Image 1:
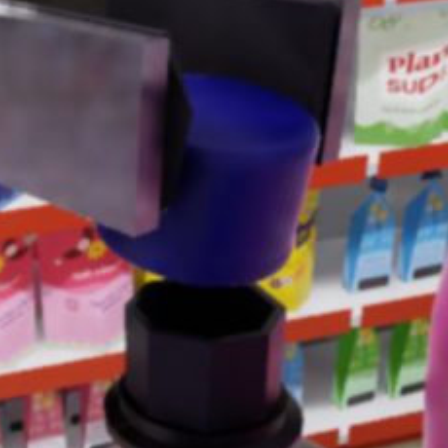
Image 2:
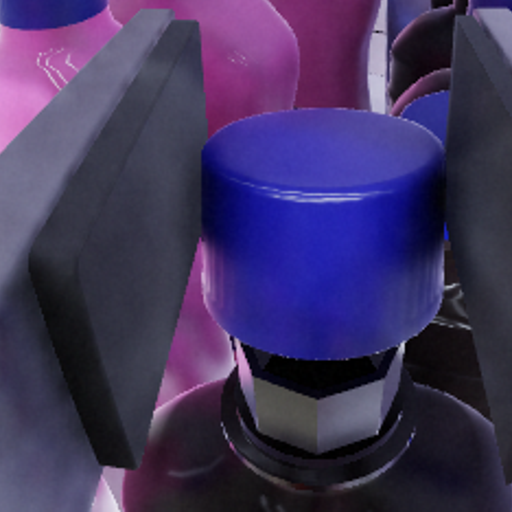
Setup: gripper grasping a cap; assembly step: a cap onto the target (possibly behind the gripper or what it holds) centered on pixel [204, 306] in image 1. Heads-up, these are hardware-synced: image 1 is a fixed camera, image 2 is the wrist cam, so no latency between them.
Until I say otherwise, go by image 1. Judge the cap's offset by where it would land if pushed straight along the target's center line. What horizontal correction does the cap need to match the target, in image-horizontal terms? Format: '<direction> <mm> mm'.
right 2.5 mm
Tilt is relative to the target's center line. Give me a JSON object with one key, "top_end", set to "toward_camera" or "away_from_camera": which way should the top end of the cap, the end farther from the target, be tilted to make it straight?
{"top_end": "away_from_camera"}
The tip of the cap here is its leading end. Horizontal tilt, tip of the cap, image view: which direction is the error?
Left
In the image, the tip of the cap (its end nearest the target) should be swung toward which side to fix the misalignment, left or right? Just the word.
right
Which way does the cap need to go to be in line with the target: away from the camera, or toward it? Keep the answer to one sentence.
It needs to go toward the camera.
